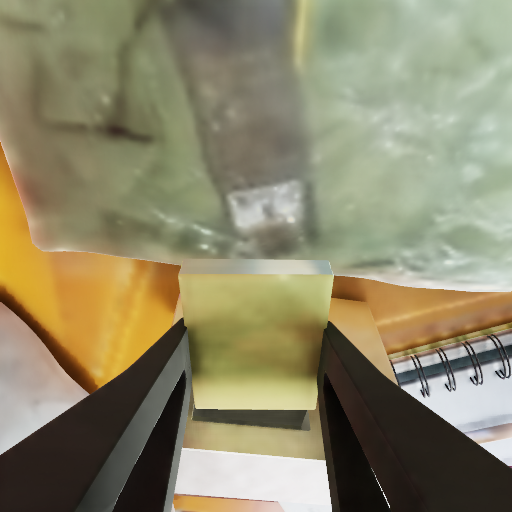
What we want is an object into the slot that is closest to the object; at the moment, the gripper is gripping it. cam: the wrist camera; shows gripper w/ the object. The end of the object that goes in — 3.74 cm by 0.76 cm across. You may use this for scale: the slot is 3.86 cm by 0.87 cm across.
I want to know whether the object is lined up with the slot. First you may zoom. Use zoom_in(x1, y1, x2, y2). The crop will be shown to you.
zoom_in(140, 240, 370, 470)
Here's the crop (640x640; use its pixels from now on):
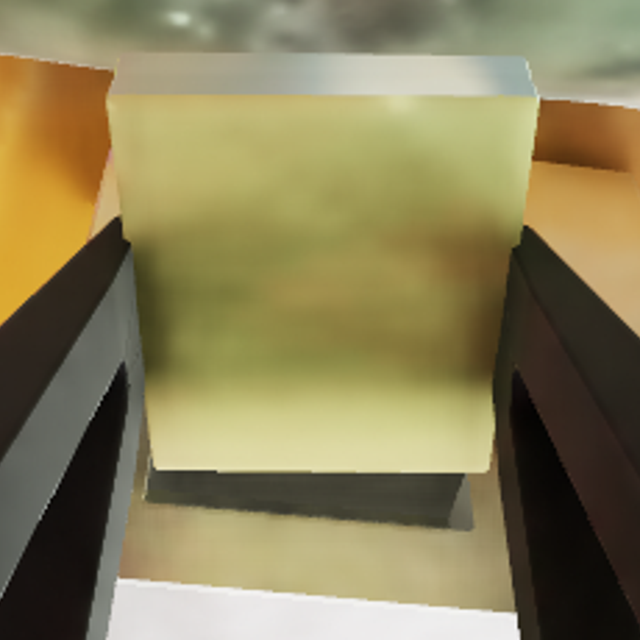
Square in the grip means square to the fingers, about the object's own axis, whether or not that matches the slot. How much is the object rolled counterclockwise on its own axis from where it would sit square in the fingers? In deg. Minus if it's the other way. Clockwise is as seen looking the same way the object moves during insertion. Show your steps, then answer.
Across its leading end, its midline runs from (157, 446) to (484, 448)
Square in the fingers, that would run from (157, 445) to (485, 449)
So it's rolled about 0°
=> 0
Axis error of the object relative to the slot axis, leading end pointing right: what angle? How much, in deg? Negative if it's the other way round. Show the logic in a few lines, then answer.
Leading end at (321, 447)
50 mm back along its center line: (325, 82)
If it were straight, that would be at (409, 95)
The difference has a component of 84.5 px left
At about 11.14 px/mm, that's 84.5 / 11.14 = 7.6 mm
Its rear end leans asin(7.6 / 50) = 9° that way, so its leading end points right
=> 9
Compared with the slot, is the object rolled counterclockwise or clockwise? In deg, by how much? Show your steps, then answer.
Across its leading end, its midline runs from (157, 446) to (484, 448)
Matched to the slot, that would run from (157, 447) to (484, 448)
So it's rolled about 0°
=> 0°
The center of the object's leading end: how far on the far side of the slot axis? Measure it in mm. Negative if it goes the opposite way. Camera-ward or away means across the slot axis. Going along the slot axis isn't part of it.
-0.1
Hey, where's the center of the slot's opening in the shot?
(311, 484)
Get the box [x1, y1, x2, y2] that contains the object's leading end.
[153, 419, 489, 477]
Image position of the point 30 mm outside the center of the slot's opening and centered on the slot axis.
(355, 306)
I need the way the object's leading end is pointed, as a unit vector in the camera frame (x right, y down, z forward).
[-0.01, 0.85, 0.53]
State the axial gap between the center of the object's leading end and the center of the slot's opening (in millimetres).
7.2 mm
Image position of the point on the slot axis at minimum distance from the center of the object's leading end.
(320, 446)
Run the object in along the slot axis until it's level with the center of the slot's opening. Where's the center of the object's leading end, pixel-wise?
(311, 486)
